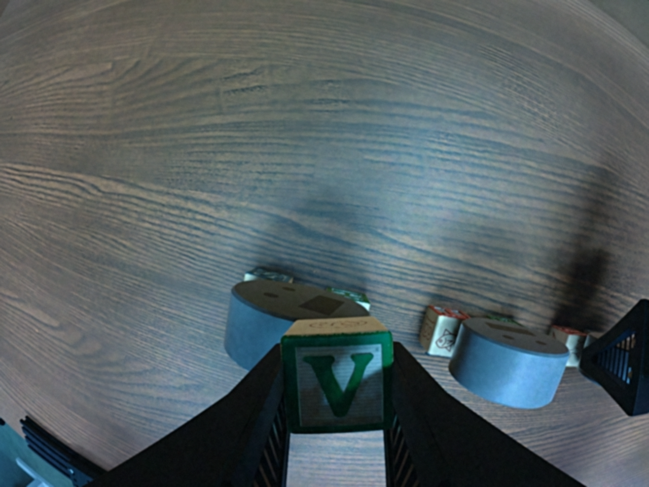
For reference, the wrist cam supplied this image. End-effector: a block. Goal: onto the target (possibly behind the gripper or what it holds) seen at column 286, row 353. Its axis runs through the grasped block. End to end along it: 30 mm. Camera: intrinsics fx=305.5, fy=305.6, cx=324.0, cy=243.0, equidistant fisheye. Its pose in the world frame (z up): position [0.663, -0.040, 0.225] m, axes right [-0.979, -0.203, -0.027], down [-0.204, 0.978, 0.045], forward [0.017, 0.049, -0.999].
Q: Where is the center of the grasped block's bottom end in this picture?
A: (337, 358)
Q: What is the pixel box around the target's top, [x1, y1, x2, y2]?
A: [261, 314, 313, 389]
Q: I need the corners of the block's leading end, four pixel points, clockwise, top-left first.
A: (293, 319), (376, 315), (379, 392), (298, 396)
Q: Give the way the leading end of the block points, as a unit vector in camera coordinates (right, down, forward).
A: [0.03, 0.11, 0.99]
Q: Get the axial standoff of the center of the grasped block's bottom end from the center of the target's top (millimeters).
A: 19.8
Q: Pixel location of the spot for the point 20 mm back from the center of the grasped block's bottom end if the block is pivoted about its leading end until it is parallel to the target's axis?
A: (338, 384)
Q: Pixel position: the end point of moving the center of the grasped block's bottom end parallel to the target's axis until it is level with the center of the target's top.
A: (336, 339)
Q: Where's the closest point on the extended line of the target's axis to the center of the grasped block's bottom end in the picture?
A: (278, 374)
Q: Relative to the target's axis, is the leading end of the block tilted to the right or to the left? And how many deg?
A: 2 degrees right
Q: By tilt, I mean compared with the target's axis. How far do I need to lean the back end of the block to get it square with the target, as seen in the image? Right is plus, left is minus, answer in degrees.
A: 2°
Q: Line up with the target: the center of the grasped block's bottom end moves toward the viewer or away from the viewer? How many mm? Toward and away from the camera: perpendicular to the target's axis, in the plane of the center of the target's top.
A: 10.9 mm away
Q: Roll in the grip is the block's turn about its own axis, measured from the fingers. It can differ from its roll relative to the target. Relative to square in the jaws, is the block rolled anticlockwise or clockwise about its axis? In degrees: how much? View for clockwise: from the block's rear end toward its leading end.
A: 2 degrees anticlockwise
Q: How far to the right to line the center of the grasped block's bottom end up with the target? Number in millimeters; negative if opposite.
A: -19.7
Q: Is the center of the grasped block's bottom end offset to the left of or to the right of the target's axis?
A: right
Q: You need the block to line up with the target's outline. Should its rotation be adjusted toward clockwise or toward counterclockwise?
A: It should be adjusted toward clockwise.
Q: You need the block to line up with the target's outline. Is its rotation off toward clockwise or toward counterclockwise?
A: It's off toward counterclockwise.
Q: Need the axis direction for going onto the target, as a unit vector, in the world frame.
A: [0.00, 0.00, -1.00]
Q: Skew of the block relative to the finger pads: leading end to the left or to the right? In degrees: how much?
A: 0 degrees
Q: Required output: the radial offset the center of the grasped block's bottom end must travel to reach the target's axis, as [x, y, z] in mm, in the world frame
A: [19.4, 11.4, 0.0]
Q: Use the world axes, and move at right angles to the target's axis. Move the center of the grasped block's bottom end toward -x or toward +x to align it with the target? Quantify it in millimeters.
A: 19.4 mm +x
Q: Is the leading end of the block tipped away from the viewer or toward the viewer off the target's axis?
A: away
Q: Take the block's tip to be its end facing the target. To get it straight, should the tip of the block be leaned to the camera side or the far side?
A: Lean it 9° to the camera side.
